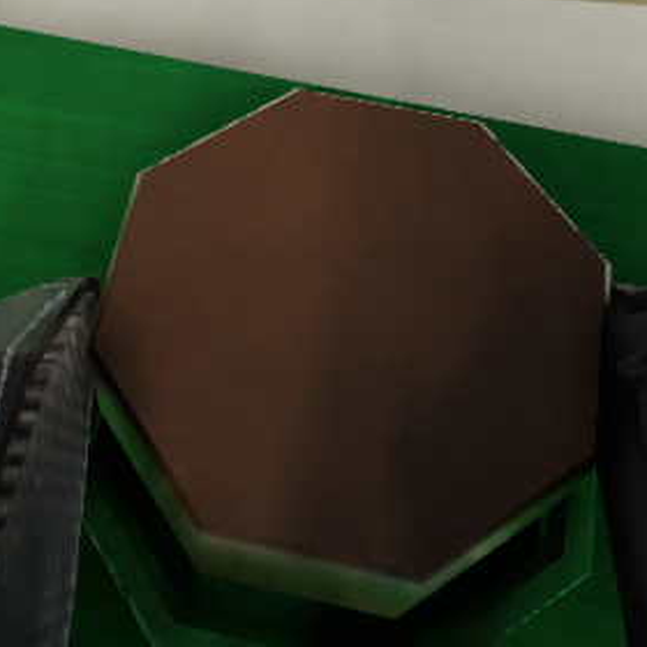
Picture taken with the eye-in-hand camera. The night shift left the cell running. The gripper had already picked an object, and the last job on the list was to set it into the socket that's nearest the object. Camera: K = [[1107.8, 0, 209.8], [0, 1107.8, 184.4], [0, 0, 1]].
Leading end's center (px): (334, 374)
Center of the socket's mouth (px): (329, 400)
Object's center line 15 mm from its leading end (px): (350, 316)
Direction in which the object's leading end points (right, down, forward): [0.00, 0.50, 0.87]
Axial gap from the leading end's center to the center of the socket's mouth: 1.7 mm
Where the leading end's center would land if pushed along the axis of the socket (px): (332, 381)
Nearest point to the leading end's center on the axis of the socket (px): (330, 394)
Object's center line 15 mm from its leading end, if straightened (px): (351, 313)
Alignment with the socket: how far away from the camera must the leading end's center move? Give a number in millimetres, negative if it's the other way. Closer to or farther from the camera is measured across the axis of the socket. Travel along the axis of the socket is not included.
-2.1
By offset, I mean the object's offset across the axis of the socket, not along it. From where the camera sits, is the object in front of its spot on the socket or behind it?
behind
